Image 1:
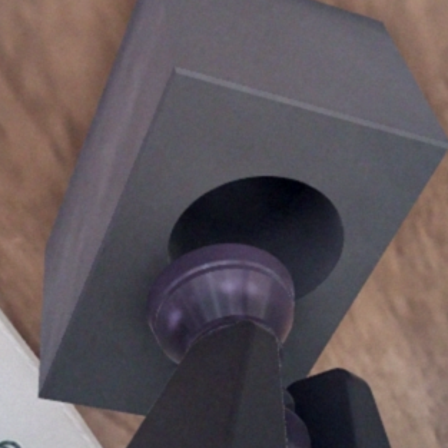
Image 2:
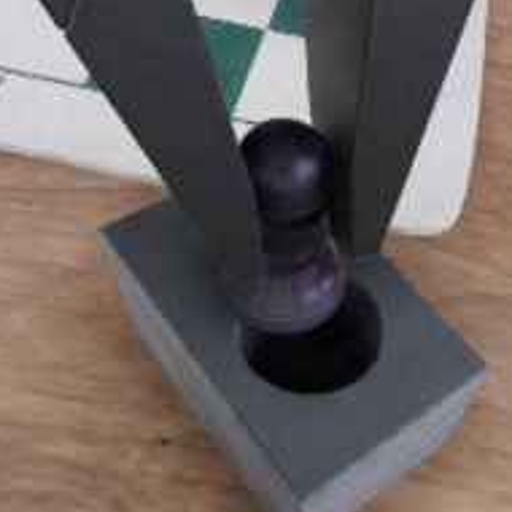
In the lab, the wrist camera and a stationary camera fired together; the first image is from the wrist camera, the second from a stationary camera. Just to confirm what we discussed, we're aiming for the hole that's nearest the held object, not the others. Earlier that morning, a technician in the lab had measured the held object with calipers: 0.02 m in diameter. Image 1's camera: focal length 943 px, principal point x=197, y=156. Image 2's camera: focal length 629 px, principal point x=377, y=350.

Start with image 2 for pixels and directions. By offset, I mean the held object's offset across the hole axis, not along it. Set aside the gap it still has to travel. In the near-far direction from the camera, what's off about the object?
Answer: It's too far from the camera.
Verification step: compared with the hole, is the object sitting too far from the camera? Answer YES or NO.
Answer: YES
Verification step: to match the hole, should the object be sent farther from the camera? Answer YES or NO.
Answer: NO
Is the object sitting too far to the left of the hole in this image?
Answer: Yes
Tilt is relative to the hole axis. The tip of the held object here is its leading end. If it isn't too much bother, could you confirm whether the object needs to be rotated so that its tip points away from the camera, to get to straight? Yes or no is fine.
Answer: No
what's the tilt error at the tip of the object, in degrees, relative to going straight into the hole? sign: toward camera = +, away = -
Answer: -3°
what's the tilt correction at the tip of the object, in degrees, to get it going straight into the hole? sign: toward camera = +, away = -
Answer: +3°
